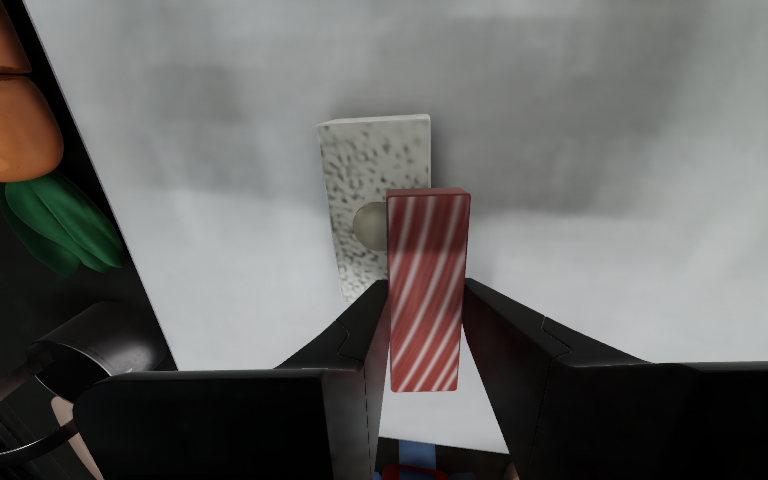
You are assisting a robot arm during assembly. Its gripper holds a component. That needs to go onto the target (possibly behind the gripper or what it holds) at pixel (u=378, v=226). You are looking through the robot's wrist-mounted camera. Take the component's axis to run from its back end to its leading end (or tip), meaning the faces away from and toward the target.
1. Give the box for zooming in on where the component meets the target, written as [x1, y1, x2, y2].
[170, 30, 620, 480]
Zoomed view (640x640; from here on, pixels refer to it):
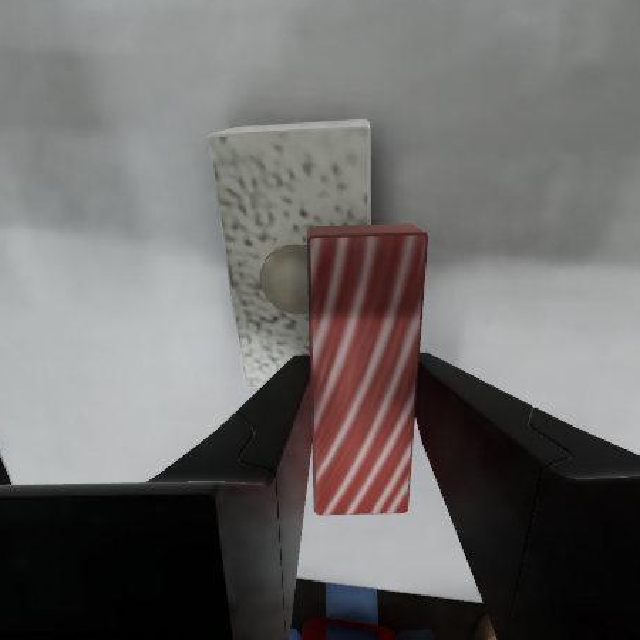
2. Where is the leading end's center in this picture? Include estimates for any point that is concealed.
(358, 369)
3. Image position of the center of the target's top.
(296, 279)
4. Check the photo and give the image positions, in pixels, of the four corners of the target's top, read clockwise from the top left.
(204, 133), (371, 124), (369, 394), (243, 390)
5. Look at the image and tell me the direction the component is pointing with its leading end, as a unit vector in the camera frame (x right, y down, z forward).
[0.00, -0.34, 0.94]
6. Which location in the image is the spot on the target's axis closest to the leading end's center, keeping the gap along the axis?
(293, 288)
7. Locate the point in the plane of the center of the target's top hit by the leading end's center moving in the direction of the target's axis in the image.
(358, 357)
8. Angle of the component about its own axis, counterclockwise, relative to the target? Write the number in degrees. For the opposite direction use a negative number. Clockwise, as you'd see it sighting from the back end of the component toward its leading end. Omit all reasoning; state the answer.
-1
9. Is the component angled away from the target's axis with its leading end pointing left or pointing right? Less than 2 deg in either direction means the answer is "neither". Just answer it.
Left
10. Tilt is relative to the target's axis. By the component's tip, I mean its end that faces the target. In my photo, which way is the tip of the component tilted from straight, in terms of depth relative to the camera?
Away from the camera
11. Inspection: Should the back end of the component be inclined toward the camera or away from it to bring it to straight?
The back end should be inclined 7° away from the camera.
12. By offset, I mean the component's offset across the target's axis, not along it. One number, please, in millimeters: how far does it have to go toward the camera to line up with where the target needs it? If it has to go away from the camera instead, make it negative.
+20.0 mm
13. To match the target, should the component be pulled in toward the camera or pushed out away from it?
Pulled in
